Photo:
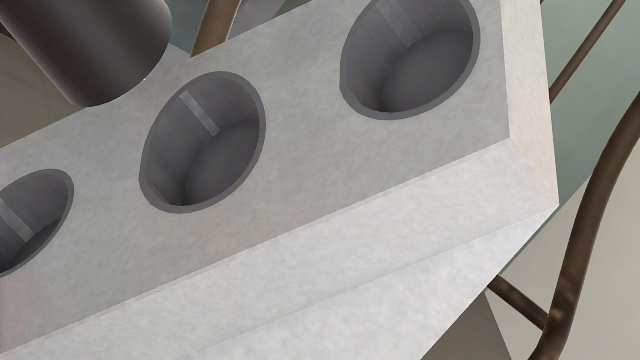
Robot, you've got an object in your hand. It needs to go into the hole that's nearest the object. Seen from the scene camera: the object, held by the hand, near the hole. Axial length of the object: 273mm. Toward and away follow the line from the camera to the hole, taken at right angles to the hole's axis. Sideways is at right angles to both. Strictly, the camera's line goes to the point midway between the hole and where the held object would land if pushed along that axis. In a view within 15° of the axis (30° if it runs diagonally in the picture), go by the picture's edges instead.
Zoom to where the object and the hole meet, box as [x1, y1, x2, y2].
[0, 0, 340, 340]
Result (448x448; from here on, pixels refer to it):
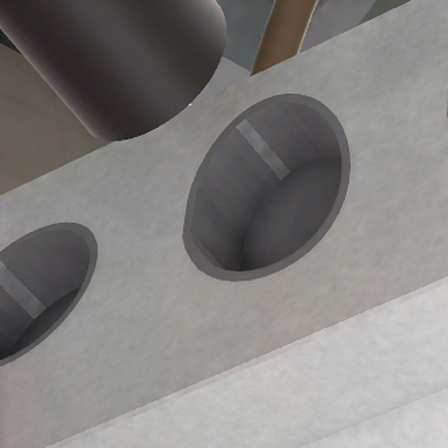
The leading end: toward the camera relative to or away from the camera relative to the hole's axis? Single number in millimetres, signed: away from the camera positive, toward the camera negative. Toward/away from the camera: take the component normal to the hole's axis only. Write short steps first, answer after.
Leading end at (159, 68), hole at (267, 183)
Gap along the axis ≈ 25.5 mm
Pushed straight in, it lands at (242, 164)
Its miss has a component of 29.9 px away from the camera
Scale that way ≈ 2.91 px/mm
Offset = 29.9 / 2.91 = 10.3 mm
Answer: 10.3
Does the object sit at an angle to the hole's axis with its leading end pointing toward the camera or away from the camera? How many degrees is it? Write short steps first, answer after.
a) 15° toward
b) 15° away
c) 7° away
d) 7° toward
Leading end at (159, 68)
10 mm back along its center line: (124, 26)
If it were straight, that would be at (126, 29)
The difference has a component of 3.3 px away from the camera
At about 2.64 px/mm, that's 3.3 / 2.64 = 1.2 mm
Its back end leans asin(1.2 / 10) = 7° that way, so its leading end points toward the camera
Answer: d
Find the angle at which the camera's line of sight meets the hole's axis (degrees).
59°
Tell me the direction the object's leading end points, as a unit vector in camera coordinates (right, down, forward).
[0.56, 0.69, 0.46]
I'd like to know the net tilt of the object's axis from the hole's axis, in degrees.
7°
